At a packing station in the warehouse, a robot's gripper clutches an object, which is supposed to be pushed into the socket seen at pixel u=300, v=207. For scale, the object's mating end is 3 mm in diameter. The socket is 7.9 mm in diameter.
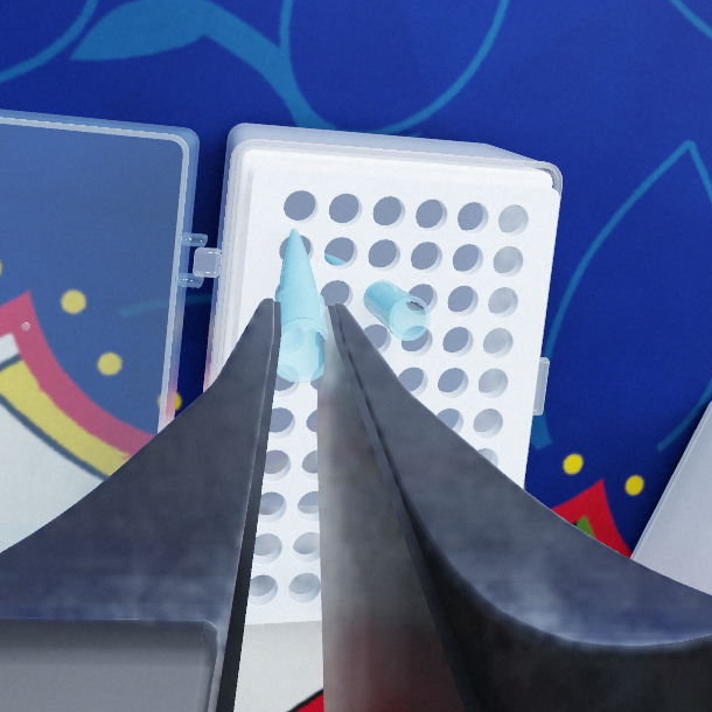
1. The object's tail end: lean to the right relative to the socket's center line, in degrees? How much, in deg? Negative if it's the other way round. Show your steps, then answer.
Leading end at x=294, y=231
50 mm back along its center line: x=298, y=304
If it were straight, that would be at x=327, y=298
The difference has a component of 29.2 px to the left
At about 5.74 px/mm, that's 29.2 / 5.74 = 5.1 mm
Its tail end leans asin(5.1 / 50) = 6° that way, so its leading end points to the right
=> -6
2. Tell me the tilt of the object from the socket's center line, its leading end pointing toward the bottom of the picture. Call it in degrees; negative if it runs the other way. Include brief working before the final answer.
Leading end at x=294, y=231
50 mm back along its center line: x=298, y=304
If it were straight, that would be at x=327, y=298
The difference has a component of 4.1 px toward the bottom of the picture
At about 5.58 px/mm, that's 4.1 / 5.58 = 0.7 mm
Its tail end leans asin(0.7 / 50) = 1° that way, so its leading end points toward the top of the picture
=> -1
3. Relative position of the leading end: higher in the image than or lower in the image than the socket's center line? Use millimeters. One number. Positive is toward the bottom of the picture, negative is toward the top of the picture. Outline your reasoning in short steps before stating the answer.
Leading end at x=294, y=231, socket at x=300, y=207
Gap along the axis ≈ 1.6 mm
Pushed straight in, it lands at x=293, y=229
Its miss has a component of 21.8 px toward the bottom of the picture
Scale that way ≈ 4.23 px/mm
Offset = 21.8 / 4.23 = 5.2 mm
=> 5.2
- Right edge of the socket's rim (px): x=317, y=206
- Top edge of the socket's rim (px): x=300, y=190
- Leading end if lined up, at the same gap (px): x=301, y=209
